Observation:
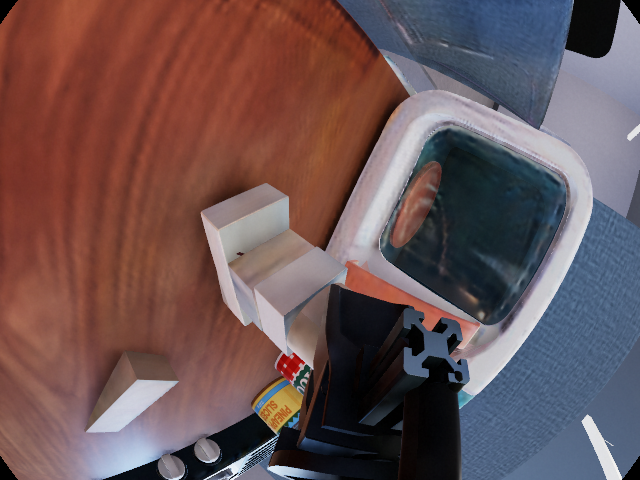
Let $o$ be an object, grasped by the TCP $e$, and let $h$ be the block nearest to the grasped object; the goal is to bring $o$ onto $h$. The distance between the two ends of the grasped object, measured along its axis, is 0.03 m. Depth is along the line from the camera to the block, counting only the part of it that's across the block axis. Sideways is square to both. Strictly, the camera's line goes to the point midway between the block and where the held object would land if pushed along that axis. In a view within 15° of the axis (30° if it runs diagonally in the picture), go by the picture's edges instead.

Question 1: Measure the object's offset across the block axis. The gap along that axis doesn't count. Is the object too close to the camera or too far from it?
Too close
